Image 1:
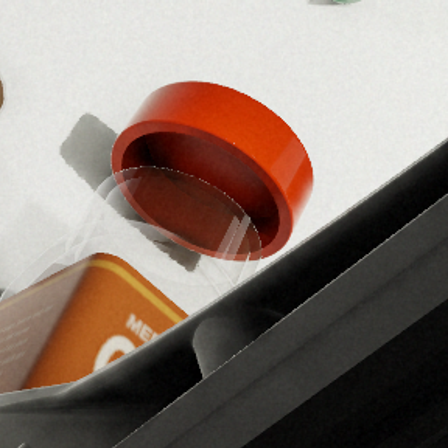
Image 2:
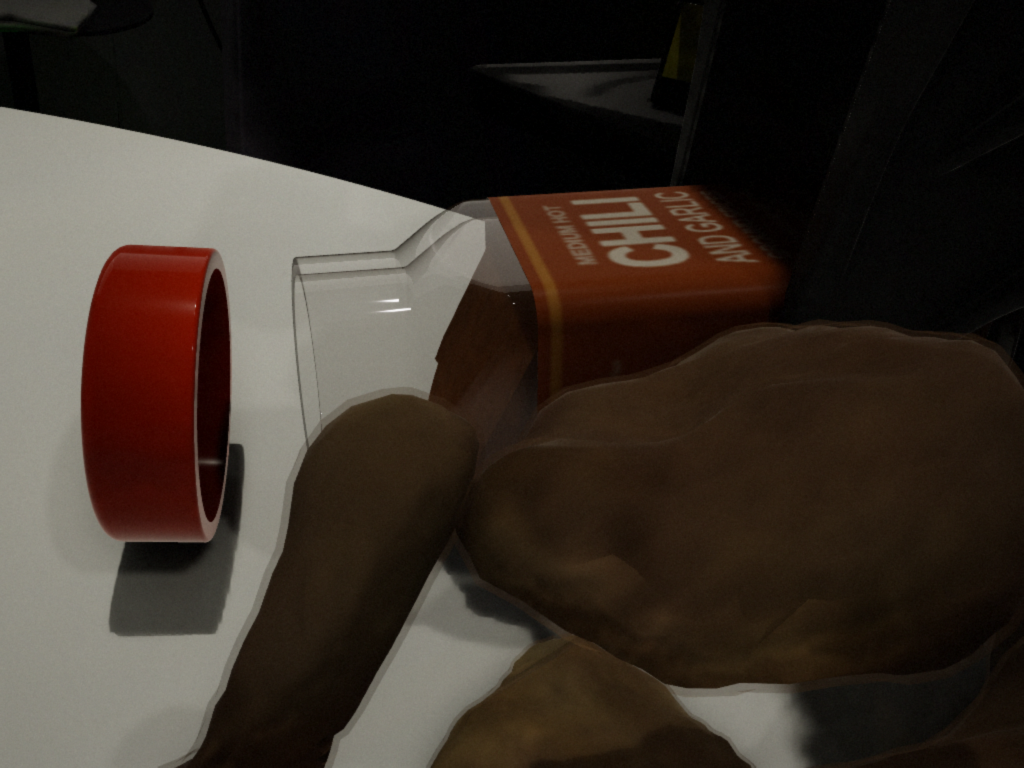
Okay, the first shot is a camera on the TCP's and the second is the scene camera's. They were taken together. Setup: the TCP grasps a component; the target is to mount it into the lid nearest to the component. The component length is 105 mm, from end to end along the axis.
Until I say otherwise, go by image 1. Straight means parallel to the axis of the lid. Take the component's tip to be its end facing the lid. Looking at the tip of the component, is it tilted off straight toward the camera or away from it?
Away

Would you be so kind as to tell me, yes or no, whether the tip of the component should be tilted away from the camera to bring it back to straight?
No

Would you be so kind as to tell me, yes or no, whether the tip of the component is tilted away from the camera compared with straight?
Yes

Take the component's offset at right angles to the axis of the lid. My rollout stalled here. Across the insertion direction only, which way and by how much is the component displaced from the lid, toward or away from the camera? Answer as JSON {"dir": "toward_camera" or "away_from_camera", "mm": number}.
{"dir": "toward_camera", "mm": 4}

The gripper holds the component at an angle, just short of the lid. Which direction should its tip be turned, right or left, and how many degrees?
Right, 4 degrees

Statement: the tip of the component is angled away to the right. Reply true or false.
false
